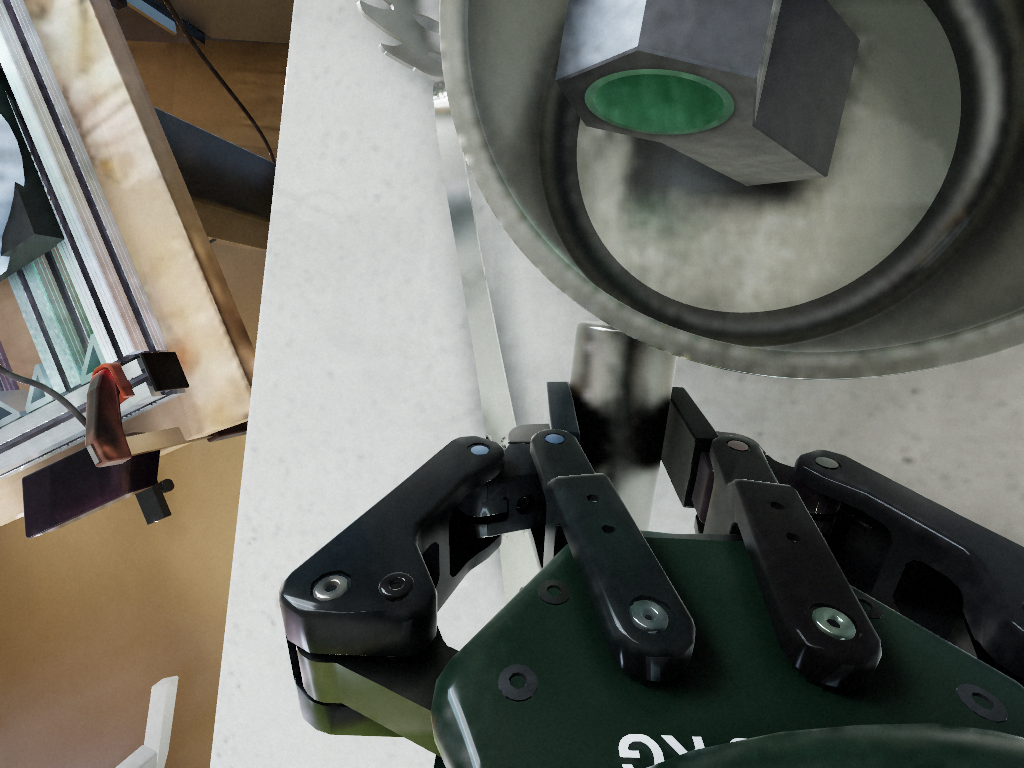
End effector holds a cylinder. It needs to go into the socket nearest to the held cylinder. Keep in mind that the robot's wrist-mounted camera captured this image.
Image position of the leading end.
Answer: (628, 326)
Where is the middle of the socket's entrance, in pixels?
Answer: (656, 106)
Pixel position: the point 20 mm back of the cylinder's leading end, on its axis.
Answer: (619, 389)
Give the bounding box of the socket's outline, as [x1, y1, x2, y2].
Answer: [593, 74, 724, 131]
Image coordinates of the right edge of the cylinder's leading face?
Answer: (680, 331)
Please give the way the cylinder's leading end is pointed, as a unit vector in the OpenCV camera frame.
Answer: [0.10, -0.98, -0.18]
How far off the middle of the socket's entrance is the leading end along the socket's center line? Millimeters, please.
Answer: 61.0 mm
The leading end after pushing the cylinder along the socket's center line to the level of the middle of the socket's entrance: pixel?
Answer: (669, 118)
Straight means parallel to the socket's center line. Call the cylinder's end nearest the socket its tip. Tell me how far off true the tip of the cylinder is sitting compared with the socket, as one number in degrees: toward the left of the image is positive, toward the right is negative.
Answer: 3°
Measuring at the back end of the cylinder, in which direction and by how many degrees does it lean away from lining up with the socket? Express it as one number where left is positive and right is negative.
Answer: -3°
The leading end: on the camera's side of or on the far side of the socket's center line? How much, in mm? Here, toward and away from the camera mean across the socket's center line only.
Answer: 7.3 mm to the far side
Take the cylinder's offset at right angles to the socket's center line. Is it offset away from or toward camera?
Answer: Away
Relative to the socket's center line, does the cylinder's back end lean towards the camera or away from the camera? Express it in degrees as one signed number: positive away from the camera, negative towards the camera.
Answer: 4
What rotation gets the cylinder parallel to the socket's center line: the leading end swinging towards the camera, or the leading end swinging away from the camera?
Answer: away
